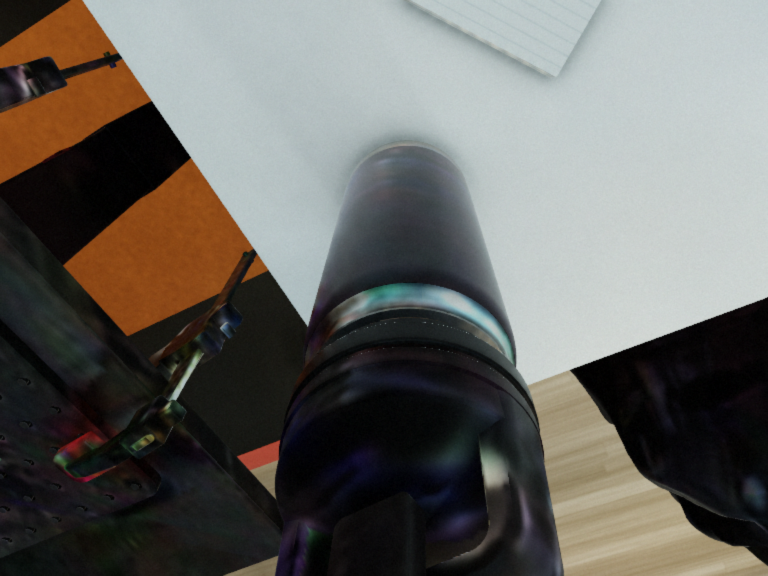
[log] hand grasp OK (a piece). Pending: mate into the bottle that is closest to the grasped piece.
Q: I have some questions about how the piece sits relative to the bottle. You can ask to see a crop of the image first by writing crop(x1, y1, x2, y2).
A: crop(190, 200, 550, 560)
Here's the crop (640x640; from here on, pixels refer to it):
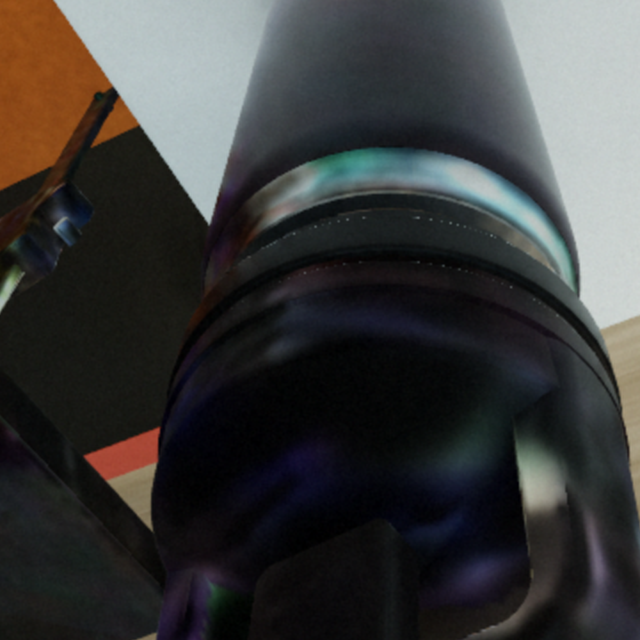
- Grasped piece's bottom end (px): (391, 371)
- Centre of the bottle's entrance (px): (389, 349)
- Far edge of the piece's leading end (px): (393, 507)
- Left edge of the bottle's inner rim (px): (222, 350)
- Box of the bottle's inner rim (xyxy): [223, 207, 559, 470]
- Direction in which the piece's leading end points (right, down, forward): [0.05, -0.47, 0.88]
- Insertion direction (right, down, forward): [0.03, -0.49, 0.87]
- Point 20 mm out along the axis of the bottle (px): (390, 418)
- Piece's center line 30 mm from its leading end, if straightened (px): (393, 500)
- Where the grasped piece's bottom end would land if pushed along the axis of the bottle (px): (390, 300)
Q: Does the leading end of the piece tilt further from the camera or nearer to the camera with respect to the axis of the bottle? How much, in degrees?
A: Further, 1°
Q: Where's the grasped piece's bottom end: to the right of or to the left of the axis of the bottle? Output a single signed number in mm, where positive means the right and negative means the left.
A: 0
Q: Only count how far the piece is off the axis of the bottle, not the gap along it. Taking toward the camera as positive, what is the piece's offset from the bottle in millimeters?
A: 13 mm
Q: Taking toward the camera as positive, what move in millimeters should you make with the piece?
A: -13 mm
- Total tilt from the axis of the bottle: 2°
